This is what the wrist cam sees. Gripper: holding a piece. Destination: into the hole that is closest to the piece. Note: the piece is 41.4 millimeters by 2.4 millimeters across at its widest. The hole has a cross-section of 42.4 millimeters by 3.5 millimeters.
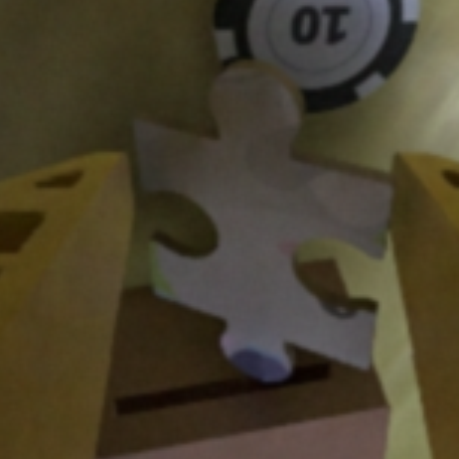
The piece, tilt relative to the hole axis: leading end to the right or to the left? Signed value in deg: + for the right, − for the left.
-1
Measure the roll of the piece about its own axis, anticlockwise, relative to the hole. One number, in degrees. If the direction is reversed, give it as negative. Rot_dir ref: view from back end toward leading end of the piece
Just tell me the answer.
-31
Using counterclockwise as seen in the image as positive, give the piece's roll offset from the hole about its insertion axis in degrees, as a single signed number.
-31
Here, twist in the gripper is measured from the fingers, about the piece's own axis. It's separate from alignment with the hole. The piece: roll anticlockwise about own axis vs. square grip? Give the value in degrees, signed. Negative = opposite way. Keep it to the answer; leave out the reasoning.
-22
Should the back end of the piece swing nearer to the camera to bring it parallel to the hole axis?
no
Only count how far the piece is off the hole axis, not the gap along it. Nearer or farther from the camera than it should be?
farther
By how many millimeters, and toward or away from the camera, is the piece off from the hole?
1.2 mm away from the camera.
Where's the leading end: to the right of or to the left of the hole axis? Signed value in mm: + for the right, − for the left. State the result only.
6.4
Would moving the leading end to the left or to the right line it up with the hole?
left
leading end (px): (257, 371)
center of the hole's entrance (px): (225, 388)
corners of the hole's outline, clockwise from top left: (113, 398), (329, 361), (334, 378), (112, 417)
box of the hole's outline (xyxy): [112, 361, 334, 417]
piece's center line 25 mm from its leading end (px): (257, 284)
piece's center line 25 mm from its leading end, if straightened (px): (255, 277)
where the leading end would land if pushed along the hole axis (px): (258, 380)
